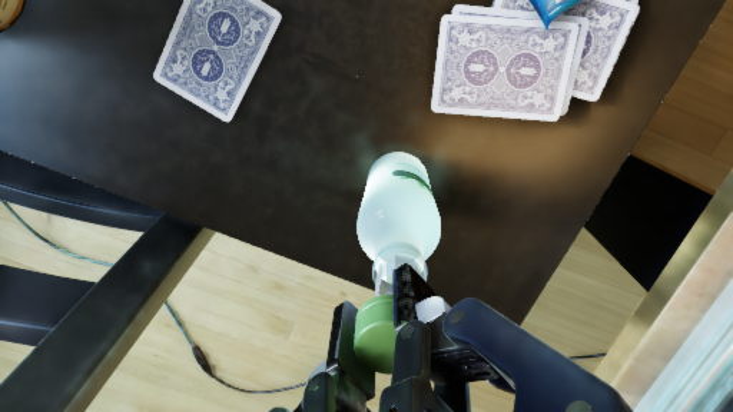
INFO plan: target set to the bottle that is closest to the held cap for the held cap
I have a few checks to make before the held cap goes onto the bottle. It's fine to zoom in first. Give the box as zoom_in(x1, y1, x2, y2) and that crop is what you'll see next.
zoom_in(300, 220, 460, 380)
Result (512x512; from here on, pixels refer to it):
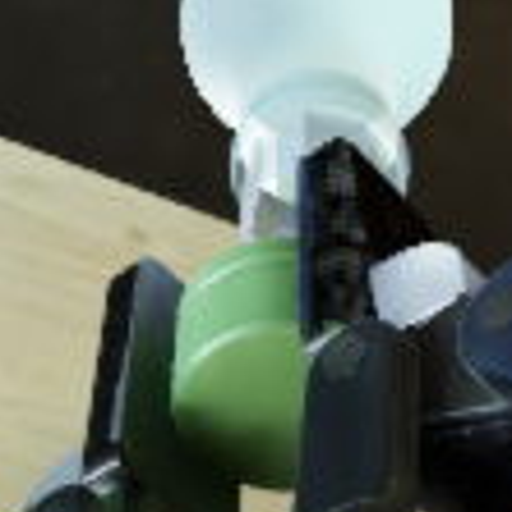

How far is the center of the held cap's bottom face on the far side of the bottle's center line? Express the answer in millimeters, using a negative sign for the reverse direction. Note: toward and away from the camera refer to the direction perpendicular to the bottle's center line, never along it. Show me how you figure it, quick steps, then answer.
Leading end at (286, 322), bottle at (320, 222)
Gap along the axis ≈ 15.7 mm
Pushed straight on, it lands at (287, 255)
Its miss has a component of 33.3 px away from the camera
Scale that way ≈ 6.29 px/mm
Offset = 33.3 / 6.29 = 5.3 mm
Final answer: 5.3

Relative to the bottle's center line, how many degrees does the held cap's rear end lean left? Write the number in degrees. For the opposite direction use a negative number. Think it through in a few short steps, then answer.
Leading end at (286, 322)
10 mm back along its center line: (286, 378)
If it were straight, that would be at (285, 371)
The difference has a component of 1.0 px right
At about 8.29 px/mm, that's 1.0 / 8.29 = 0.1 mm
Its rear end leans asin(0.1 / 10) = 1° that way, so its leading end points left
Final answer: -1

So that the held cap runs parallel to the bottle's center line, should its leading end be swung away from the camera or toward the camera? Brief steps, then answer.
If it were straight, the held cap would be seen about 35° from end-on
It's seen about 41° from end-on
Its rear end leans 41 - 35 = 6° away from the camera, so its leading end points toward the camera
Final answer: Away

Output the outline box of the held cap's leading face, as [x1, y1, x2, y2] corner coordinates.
[178, 236, 394, 403]

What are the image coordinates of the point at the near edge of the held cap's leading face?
(285, 236)
